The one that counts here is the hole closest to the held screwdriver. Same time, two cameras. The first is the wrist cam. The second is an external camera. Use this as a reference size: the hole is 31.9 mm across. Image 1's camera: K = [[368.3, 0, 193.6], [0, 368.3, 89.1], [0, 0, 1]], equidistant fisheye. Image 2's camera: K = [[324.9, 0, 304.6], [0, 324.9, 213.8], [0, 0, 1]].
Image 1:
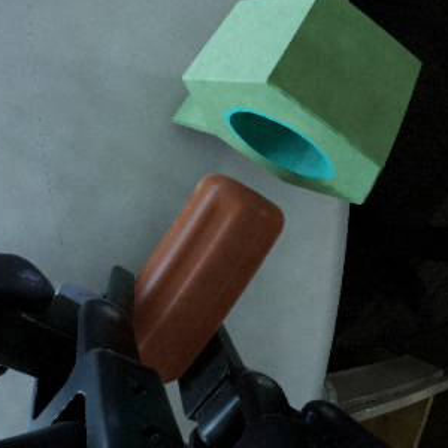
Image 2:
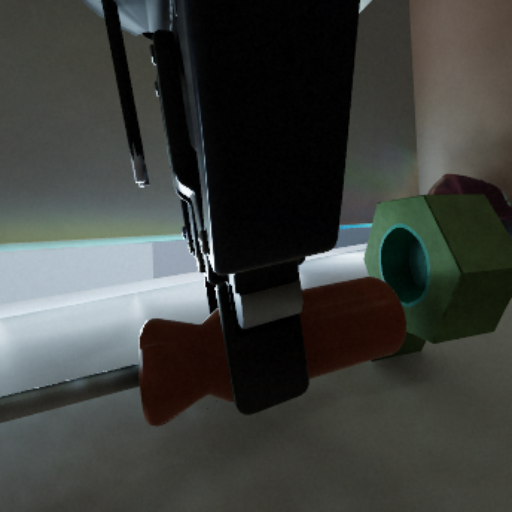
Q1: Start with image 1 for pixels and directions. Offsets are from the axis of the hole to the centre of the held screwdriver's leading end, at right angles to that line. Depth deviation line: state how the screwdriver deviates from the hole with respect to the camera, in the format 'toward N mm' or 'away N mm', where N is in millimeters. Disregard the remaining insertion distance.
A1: away 18.3 mm

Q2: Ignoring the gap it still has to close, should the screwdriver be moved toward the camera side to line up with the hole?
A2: Yes

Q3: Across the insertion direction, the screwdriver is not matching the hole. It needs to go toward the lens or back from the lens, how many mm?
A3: Toward the lens, 18.3 mm.

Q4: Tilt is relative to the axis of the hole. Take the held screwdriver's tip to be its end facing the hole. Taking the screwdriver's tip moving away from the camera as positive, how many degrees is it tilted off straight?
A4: -4°
